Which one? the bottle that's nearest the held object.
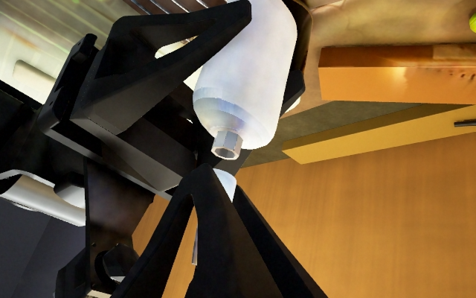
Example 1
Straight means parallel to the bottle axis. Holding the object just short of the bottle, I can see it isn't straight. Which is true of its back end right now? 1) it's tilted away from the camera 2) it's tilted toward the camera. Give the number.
2

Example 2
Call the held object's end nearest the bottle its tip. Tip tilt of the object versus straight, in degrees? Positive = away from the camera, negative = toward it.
+7.1°

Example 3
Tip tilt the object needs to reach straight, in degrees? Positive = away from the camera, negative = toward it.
-7.1°

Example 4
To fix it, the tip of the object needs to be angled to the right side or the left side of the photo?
It needs to be angled to the right side.

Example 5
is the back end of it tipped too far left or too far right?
right

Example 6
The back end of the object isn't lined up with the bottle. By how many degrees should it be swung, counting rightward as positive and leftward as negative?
-1.6°
